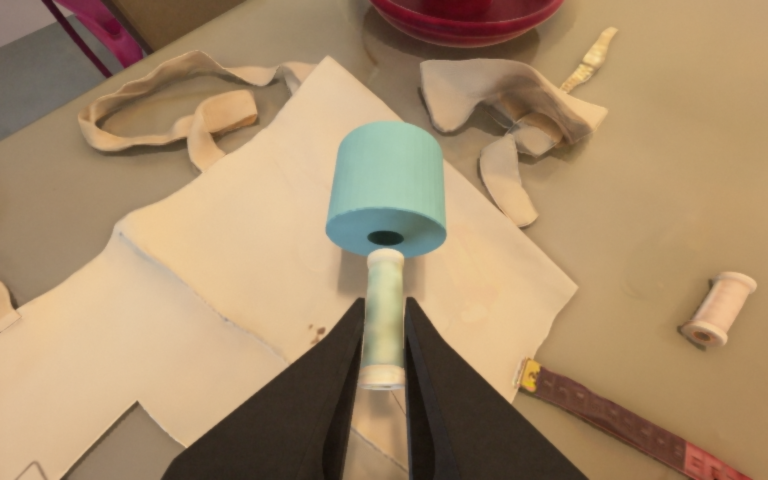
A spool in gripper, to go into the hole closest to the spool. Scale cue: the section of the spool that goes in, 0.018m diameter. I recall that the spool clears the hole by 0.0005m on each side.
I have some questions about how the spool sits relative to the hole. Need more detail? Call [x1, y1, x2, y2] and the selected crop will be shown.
[250, 180, 490, 420]
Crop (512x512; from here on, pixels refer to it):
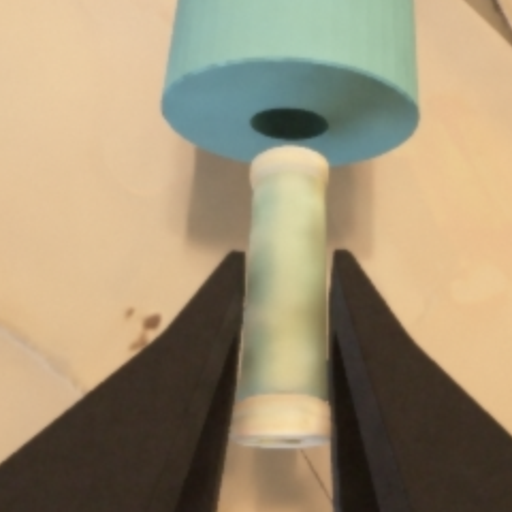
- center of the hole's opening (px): (289, 125)
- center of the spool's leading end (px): (289, 164)
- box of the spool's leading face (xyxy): [251, 143, 328, 183]
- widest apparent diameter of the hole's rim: 79 px
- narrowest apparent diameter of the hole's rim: 32 px
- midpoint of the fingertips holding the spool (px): (287, 274)
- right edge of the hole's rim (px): (328, 127)
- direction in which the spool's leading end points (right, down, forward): [0.03, -0.81, 0.58]
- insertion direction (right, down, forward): [0.05, -0.91, 0.40]
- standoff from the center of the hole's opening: 10.3 mm
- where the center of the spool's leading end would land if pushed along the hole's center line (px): (291, 124)
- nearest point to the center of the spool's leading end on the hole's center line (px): (287, 165)
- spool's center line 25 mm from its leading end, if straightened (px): (283, 273)
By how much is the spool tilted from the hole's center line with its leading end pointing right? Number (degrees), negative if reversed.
-1
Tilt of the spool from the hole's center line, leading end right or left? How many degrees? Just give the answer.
1° left
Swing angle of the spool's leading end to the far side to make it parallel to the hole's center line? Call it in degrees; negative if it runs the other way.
-12
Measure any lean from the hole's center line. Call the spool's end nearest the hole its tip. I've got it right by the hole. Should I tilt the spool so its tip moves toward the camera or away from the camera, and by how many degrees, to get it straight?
Tip toward the camera, 12°
